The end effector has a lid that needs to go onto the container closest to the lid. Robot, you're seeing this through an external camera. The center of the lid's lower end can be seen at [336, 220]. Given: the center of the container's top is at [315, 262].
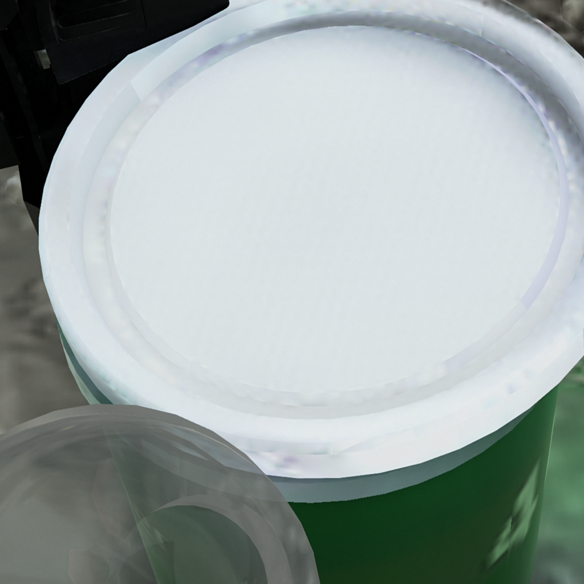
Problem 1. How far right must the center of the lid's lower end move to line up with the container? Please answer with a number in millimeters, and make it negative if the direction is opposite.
-9.1

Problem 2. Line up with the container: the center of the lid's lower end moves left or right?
Left

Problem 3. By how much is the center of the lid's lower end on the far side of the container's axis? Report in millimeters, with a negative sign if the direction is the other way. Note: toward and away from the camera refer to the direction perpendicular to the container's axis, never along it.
7.2

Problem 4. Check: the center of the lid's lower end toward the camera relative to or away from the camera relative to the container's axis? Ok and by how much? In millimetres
7.2 mm away

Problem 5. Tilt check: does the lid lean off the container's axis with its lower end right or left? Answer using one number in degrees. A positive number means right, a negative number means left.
4

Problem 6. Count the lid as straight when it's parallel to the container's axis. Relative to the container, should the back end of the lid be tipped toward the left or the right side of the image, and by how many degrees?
Toward the right side, 4 degrees

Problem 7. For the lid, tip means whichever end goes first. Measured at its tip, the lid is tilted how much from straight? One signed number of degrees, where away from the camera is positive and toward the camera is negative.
+4°

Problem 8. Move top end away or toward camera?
away

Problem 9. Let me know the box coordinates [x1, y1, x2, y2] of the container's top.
[53, 72, 583, 483]

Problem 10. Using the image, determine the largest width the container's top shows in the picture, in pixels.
530

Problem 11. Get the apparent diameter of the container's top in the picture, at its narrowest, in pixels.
408

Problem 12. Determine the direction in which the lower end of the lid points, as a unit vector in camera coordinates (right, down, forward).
[0.14, 0.56, 0.82]

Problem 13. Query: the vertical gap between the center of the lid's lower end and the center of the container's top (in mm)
14.3

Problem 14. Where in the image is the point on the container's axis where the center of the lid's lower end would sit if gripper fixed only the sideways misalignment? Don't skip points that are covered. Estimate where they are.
[313, 237]

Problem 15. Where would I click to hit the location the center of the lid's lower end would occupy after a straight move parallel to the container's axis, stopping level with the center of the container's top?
[339, 245]
